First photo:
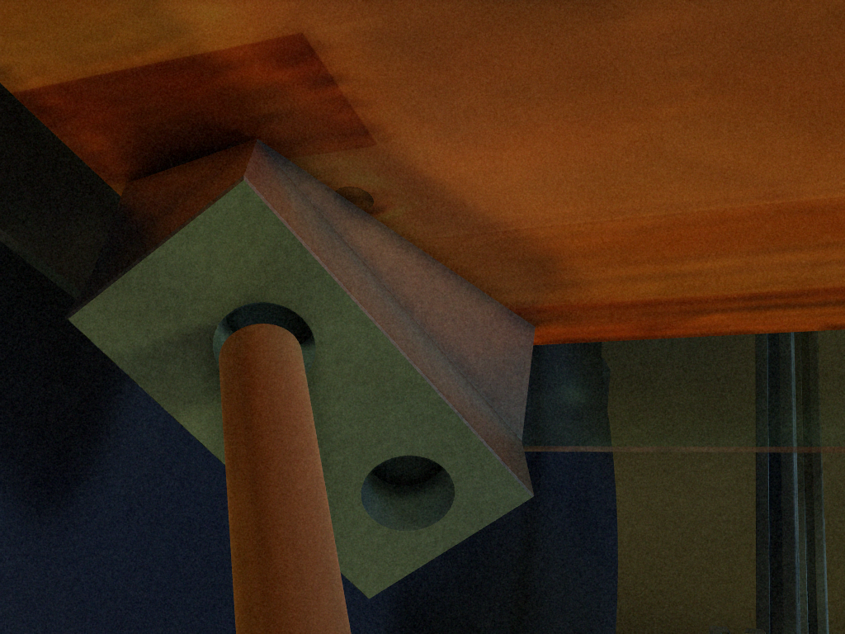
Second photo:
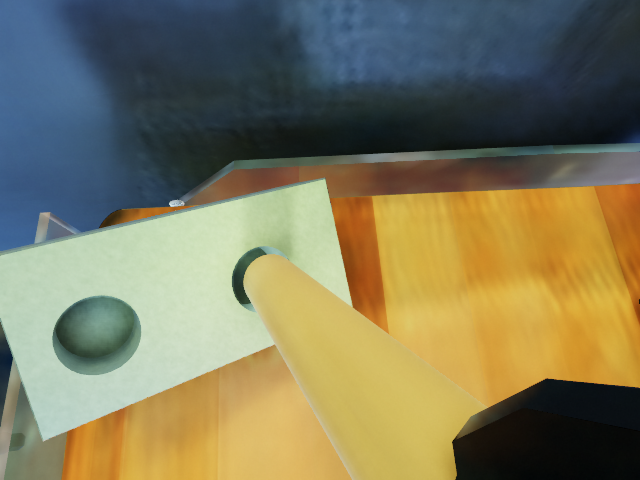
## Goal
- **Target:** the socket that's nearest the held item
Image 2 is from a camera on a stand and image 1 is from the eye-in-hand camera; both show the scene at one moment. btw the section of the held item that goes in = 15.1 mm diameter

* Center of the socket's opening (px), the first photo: (264, 348)
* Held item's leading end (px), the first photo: (260, 356)
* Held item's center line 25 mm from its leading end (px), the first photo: (273, 448)
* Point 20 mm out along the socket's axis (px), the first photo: (252, 406)
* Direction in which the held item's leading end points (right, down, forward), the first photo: [-0.21, -0.57, 0.79]
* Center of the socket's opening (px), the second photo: (263, 279)
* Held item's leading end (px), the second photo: (270, 280)
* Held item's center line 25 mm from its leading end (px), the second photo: (292, 305)
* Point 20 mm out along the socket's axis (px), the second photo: (294, 288)
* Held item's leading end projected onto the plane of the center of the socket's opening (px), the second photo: (265, 279)
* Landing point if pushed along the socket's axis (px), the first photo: (262, 346)
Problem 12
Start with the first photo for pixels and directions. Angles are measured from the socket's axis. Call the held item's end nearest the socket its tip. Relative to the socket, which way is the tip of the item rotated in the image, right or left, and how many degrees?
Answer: Left, 12 degrees
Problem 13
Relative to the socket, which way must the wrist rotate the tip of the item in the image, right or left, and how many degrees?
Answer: Right, 12 degrees
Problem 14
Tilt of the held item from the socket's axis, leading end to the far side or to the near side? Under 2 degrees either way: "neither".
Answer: Near side
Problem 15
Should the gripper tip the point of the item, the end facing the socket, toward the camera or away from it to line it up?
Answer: Away from it
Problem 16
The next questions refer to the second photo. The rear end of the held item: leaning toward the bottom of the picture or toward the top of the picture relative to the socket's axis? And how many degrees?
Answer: 9 degrees down
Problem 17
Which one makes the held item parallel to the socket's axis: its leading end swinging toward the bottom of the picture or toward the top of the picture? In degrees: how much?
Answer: 9 degrees down
